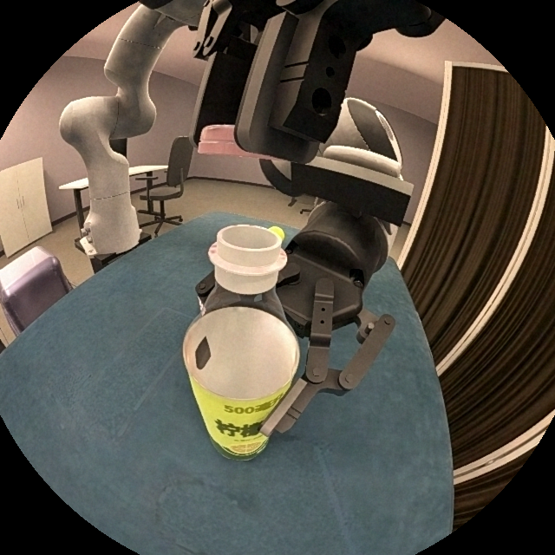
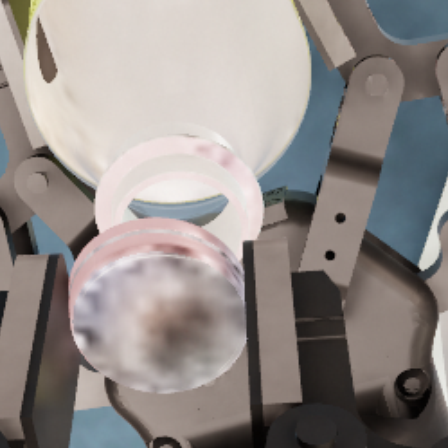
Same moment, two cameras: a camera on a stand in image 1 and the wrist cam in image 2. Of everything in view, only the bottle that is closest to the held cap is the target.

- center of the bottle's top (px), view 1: (249, 235)
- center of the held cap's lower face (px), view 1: (243, 155)
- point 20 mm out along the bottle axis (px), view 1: (255, 183)
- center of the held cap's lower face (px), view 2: (158, 294)
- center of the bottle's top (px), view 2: (180, 232)
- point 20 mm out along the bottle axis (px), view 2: (178, 296)
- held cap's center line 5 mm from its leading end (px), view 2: (157, 312)
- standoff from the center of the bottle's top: 29.8 mm
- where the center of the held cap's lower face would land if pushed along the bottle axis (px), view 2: (163, 198)
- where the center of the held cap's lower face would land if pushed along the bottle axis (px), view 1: (235, 241)

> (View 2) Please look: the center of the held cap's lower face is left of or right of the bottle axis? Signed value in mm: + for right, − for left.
-3.3

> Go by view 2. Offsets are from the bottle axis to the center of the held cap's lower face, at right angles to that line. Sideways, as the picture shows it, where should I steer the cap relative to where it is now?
Further right

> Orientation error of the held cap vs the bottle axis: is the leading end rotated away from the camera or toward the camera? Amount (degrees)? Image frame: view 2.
0 degrees

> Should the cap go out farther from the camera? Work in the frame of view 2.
Yes
